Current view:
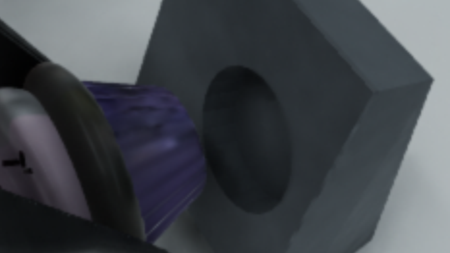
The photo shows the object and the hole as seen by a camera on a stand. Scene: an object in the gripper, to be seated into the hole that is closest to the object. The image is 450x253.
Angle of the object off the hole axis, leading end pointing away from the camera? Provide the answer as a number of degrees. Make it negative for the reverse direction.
-11
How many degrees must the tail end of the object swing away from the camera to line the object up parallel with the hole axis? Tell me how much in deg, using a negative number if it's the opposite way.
-11
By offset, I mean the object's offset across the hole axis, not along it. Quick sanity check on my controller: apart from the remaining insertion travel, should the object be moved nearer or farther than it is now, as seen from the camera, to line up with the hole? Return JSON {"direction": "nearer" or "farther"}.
{"direction": "nearer"}
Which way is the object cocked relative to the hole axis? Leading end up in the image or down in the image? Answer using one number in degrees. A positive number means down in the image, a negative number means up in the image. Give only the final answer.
-9
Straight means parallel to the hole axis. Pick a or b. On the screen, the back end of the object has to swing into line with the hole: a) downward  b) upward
b
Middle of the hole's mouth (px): (243, 140)
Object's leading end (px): (181, 138)
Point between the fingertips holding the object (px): (115, 175)
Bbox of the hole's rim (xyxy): [202, 65, 292, 214]
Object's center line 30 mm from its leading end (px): (58, 186)
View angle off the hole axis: 57°
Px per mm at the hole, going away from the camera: 2.1
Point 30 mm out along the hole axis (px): (138, 165)
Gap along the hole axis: 16.3 mm
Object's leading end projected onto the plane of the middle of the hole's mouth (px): (235, 126)
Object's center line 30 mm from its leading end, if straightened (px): (59, 166)
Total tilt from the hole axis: 14°
